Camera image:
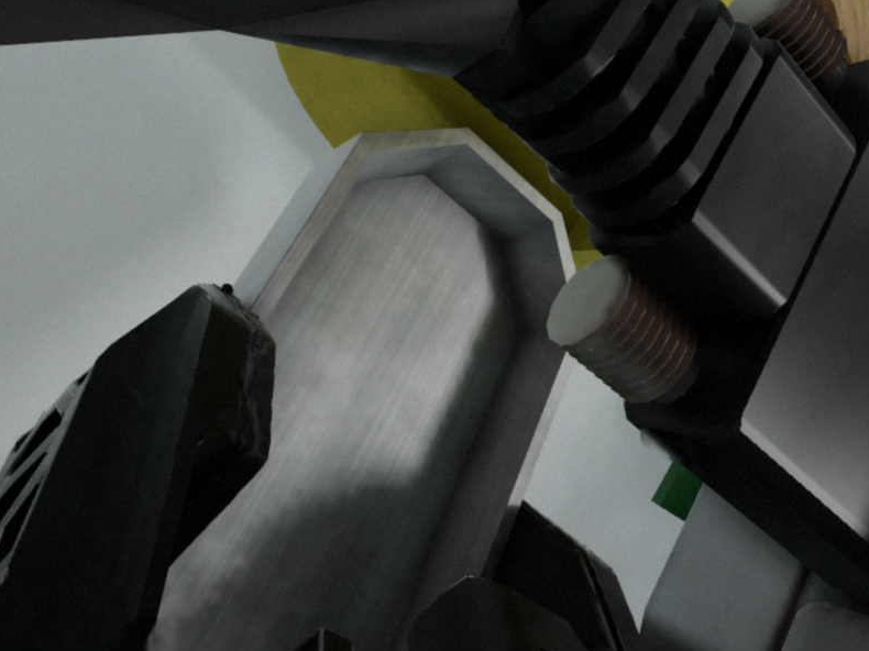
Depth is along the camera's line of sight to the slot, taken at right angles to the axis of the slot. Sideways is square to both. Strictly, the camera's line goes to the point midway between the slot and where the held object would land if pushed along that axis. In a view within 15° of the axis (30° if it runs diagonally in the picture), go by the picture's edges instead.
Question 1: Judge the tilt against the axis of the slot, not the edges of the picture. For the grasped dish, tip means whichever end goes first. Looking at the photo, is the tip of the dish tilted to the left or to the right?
To the left.
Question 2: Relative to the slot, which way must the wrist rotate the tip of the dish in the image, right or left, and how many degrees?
Right, 4 degrees
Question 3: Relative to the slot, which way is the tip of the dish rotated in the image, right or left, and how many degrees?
Left, 4 degrees
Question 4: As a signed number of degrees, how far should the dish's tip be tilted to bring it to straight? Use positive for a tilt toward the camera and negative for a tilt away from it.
+6°
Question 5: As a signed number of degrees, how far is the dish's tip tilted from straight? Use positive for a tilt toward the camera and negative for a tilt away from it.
-6°
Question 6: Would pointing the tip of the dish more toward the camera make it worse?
No
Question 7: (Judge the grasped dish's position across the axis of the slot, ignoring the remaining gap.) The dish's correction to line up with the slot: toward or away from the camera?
Toward
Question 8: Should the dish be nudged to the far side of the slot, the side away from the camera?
No
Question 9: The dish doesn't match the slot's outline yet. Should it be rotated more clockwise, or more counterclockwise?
It should be rotated more clockwise.
